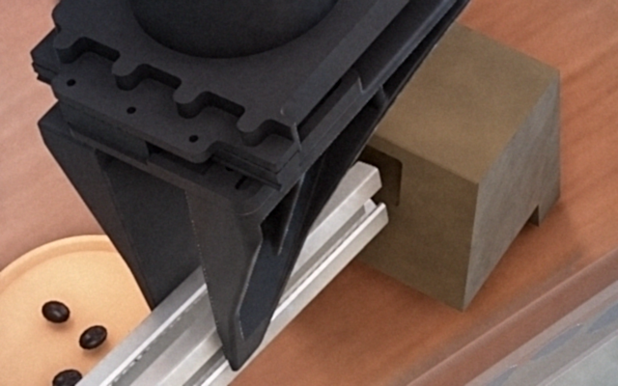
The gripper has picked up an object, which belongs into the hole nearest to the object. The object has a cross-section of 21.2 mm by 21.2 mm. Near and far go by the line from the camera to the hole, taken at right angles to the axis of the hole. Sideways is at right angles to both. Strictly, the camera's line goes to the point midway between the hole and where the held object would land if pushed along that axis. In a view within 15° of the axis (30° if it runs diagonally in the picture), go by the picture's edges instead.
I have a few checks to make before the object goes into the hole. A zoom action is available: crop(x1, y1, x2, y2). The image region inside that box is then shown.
crop(260, 90, 440, 270)
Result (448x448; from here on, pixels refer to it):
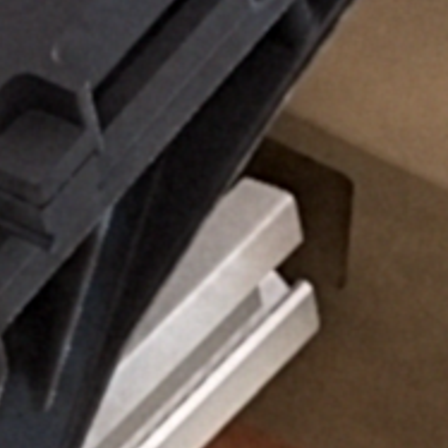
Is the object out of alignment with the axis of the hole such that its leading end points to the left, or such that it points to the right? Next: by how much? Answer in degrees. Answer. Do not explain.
Right, 7°
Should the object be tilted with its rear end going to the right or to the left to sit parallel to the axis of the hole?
Right
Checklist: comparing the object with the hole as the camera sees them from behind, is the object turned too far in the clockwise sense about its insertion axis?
No
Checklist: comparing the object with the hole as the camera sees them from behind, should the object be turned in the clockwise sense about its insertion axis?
Yes
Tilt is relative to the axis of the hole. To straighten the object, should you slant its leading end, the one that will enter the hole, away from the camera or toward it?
toward
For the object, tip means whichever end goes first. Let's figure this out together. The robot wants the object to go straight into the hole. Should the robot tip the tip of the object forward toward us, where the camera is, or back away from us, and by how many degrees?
Forward toward us, 2 degrees.
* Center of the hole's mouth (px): [268, 196]
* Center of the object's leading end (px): [234, 238]
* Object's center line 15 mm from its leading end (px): [158, 314]
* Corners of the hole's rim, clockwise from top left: [189, 97], [354, 178], [345, 293], [184, 213]
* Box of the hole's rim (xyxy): [184, 97, 354, 293]
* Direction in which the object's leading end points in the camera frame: [0.60, -0.59, 0.54]
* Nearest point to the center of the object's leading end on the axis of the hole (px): [235, 239]
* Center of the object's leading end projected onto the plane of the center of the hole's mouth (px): [267, 195]
